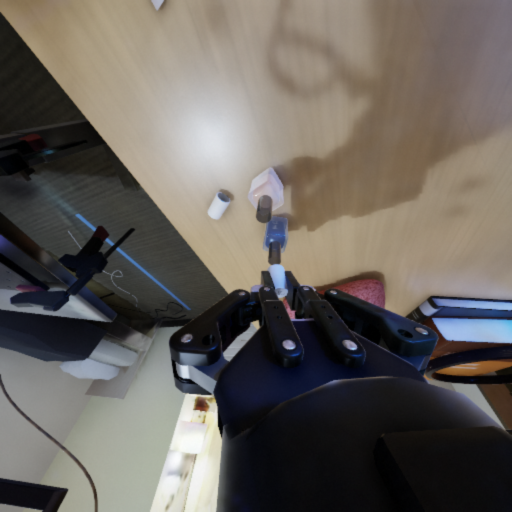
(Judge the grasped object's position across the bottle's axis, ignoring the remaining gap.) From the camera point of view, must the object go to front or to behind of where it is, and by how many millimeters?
To front, 3.7 mm
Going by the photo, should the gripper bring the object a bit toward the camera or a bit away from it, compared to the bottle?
A bit toward the camera, 3.7 mm.
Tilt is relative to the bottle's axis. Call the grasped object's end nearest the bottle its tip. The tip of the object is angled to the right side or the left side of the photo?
It is angled to the left side.
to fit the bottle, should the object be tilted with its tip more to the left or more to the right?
right
